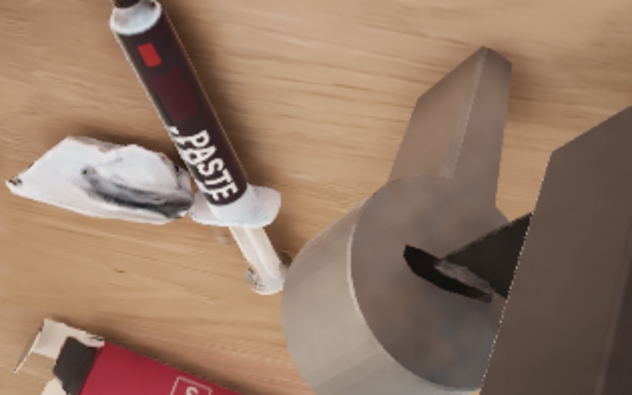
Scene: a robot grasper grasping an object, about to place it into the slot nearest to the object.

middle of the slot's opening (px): (448, 277)
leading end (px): (467, 283)
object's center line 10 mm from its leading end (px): (501, 267)
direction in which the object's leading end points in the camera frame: [-0.56, 0.38, 0.74]
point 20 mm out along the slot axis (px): (518, 236)
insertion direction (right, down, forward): [-0.57, 0.43, 0.70]
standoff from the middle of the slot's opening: 0.35 cm
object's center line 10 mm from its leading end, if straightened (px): (502, 264)
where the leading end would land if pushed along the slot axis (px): (456, 290)

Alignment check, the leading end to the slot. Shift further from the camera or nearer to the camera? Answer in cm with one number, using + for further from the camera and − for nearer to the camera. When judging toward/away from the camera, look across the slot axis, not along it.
-0.01

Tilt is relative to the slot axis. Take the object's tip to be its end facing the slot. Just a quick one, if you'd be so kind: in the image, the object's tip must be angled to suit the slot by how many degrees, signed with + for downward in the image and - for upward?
+2.5°

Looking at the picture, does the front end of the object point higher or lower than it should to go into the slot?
higher
